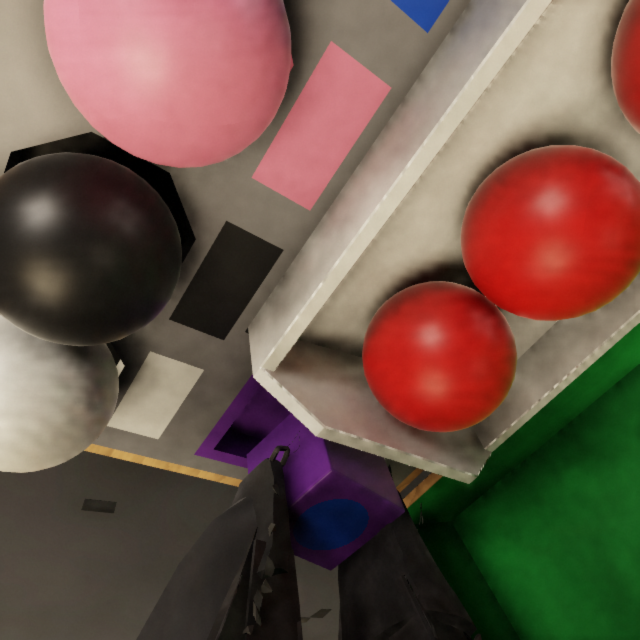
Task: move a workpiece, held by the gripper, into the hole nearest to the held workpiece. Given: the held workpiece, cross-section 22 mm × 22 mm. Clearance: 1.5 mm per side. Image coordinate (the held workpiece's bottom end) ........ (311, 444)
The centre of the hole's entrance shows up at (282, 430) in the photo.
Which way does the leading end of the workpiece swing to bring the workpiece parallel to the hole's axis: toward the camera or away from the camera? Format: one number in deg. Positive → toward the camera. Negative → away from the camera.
+6
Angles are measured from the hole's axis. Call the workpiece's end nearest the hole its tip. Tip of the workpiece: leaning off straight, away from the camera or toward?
Away
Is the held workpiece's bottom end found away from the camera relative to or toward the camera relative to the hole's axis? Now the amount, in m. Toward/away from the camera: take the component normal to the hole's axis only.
0.0025 m toward
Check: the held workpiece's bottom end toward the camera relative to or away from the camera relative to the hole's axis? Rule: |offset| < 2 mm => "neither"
toward
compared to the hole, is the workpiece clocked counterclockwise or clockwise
clockwise
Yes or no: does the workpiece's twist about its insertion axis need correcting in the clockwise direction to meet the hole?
No
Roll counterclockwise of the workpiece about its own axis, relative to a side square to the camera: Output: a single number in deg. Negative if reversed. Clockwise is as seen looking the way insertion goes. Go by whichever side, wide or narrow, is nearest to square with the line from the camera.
+36
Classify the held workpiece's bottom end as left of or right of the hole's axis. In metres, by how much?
0.0064 m right
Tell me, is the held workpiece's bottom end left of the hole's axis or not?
no
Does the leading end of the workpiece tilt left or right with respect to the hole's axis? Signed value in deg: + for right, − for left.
-1
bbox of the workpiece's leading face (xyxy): [244, 392, 376, 490]
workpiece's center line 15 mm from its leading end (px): (324, 496)
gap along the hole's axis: 0.0081 m
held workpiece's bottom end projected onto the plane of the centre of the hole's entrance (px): (306, 418)
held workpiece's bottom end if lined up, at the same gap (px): (286, 457)
